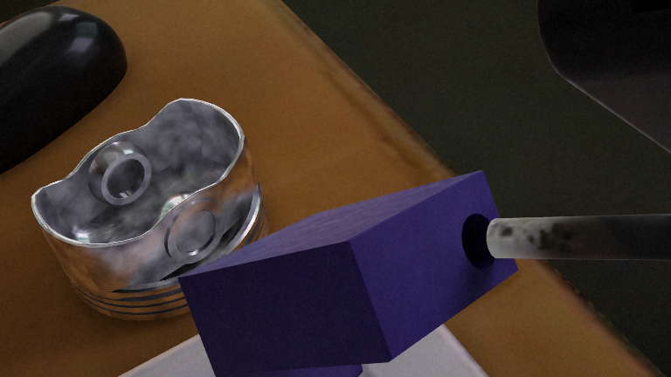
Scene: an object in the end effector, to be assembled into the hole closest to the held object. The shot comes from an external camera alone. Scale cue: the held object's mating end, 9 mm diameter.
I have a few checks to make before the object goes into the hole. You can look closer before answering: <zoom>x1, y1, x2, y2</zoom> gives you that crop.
<zoom>451, 110, 671, 330</zoom>
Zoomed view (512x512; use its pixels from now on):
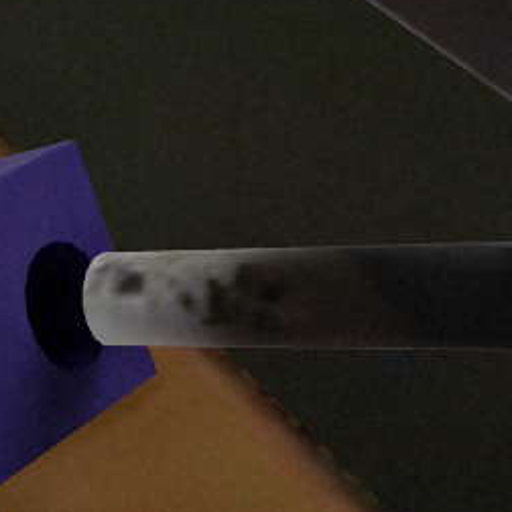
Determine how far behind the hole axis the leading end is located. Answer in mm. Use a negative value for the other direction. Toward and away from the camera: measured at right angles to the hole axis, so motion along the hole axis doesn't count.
2.4
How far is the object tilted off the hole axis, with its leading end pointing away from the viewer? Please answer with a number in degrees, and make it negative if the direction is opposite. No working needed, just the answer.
-1
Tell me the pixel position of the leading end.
(106, 299)
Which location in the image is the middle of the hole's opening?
(67, 306)
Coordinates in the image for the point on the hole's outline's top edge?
(54, 240)
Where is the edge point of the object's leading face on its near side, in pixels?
(79, 304)
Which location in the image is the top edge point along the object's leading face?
(103, 252)
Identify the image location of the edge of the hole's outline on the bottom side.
(81, 372)
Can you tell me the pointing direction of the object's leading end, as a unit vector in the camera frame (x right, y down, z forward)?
[-0.71, 0.05, 0.70]
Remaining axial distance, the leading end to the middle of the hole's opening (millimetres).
2.9 mm
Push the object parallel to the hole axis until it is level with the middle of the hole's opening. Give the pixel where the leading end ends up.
(82, 303)
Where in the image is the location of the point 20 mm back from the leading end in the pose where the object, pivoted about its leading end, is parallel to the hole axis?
(288, 265)
